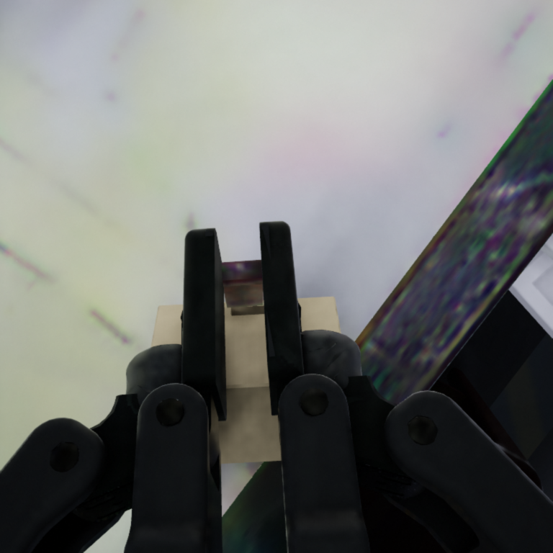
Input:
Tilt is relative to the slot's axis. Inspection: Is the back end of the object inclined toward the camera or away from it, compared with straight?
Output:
The back end is inclined 24° toward the camera.
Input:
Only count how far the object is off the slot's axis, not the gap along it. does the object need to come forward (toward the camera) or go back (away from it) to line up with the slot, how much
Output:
back, 2.1 mm
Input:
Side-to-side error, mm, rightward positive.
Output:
-1.7 mm
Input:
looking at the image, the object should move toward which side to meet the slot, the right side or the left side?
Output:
the right side
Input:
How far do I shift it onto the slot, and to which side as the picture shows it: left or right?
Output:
1.7 mm to the right
